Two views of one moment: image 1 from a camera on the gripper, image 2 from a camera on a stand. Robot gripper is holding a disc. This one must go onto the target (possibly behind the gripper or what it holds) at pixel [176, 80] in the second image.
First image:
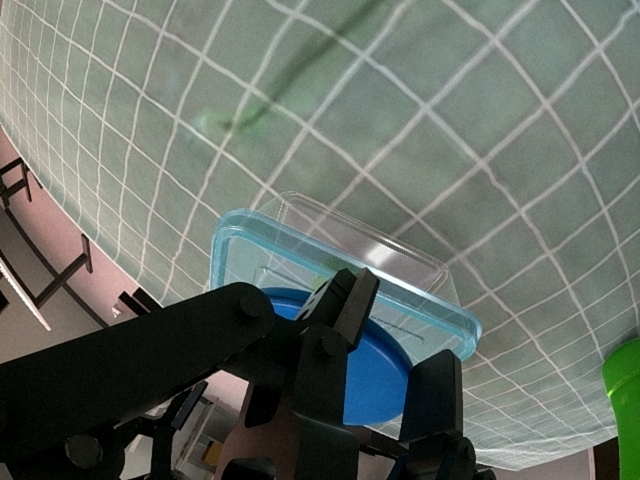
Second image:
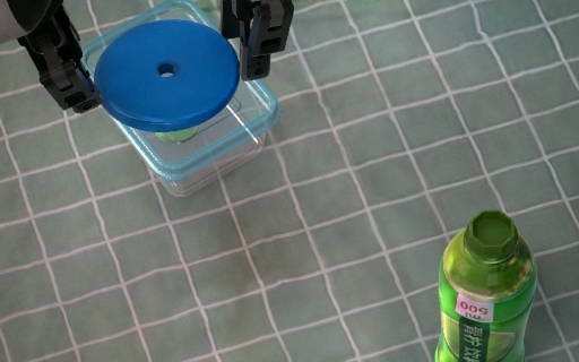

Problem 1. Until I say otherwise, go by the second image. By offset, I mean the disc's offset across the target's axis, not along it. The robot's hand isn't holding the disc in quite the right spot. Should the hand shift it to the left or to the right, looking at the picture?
It should shift it to the right.

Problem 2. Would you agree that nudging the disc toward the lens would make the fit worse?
Yes

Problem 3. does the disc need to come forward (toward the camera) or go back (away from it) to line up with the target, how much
back, 4.9 mm

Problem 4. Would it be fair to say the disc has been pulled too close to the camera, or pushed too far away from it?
pulled

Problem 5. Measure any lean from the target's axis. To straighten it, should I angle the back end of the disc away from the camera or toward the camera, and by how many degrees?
Toward the camera, 7 degrees

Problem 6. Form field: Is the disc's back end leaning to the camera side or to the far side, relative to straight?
The back end leans 7° to the far side.

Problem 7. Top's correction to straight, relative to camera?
7° toward the camera.
